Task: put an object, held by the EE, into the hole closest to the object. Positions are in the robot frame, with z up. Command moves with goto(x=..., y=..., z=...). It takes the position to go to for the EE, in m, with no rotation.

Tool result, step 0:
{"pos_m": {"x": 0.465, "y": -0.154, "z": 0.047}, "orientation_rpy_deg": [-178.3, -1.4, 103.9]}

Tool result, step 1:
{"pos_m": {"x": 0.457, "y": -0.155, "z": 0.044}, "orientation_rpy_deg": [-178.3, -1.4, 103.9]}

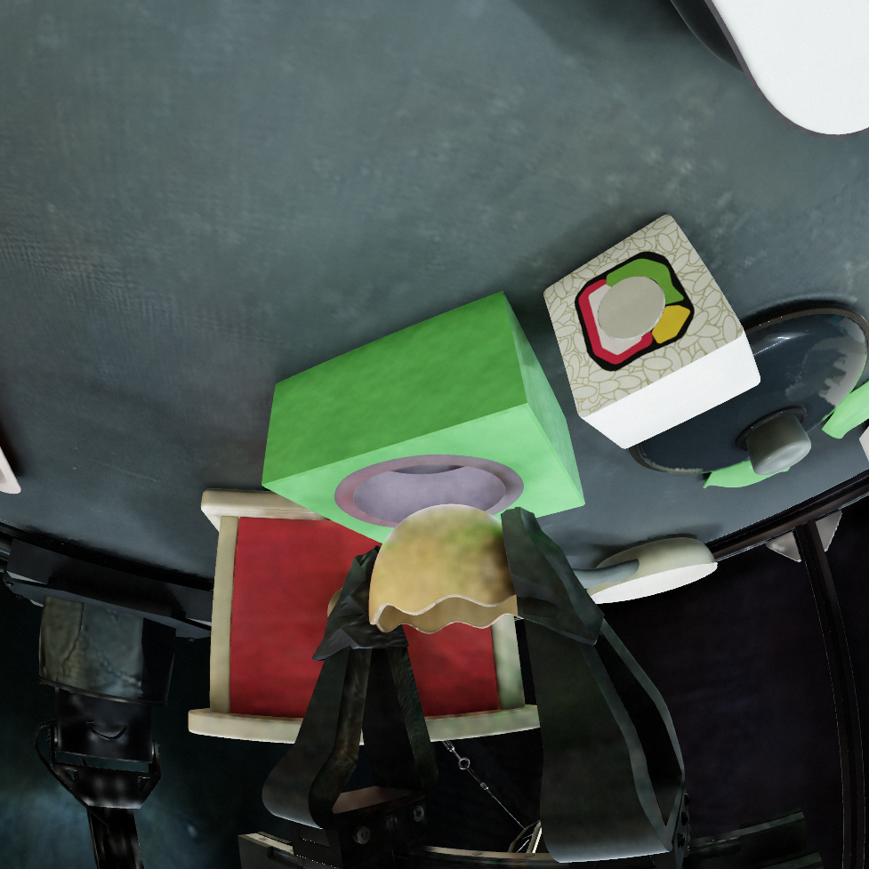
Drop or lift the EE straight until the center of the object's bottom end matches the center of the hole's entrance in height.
goto(x=0.457, y=-0.155, z=0.039)
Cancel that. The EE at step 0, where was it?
{"x": 0.465, "y": -0.154, "z": 0.047}
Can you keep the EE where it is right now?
goto(x=0.457, y=-0.155, z=0.044)
